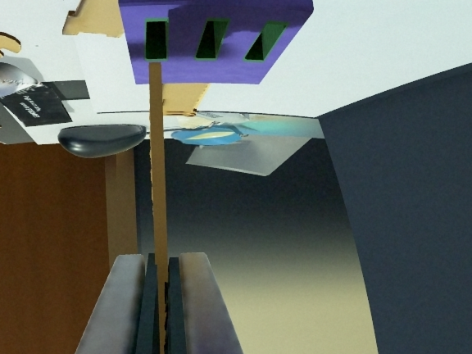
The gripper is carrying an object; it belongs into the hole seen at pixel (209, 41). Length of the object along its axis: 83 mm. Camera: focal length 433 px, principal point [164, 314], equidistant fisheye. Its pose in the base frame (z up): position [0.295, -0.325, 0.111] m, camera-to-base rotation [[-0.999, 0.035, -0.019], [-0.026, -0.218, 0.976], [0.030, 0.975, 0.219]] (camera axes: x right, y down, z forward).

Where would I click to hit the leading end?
[154, 69]
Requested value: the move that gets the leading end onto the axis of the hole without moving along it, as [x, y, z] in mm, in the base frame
[-13.2, 3.7, 0.0]
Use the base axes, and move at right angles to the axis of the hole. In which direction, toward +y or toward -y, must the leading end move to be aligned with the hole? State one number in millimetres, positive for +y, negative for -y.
+3.7
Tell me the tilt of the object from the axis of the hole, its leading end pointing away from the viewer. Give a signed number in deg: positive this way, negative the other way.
0
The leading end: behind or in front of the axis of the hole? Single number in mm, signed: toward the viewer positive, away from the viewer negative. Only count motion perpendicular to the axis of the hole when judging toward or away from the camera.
+4.8
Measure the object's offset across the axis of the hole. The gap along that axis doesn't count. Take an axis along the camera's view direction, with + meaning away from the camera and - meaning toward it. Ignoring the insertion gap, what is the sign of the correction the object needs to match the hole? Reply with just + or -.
+
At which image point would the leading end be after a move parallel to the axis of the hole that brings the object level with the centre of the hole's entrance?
[153, 35]
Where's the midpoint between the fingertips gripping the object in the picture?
[162, 295]
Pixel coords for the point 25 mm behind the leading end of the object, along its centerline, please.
[158, 177]
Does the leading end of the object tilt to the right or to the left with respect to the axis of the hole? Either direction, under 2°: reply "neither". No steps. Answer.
neither
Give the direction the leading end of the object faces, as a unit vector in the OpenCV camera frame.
[-0.03, -0.97, -0.22]
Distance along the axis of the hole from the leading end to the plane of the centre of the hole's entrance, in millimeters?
8.8 mm
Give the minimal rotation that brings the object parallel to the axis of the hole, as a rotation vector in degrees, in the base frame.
[0, 0, 0]
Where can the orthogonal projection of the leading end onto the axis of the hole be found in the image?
[211, 74]
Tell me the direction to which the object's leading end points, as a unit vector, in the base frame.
[0.00, 0.00, -1.00]
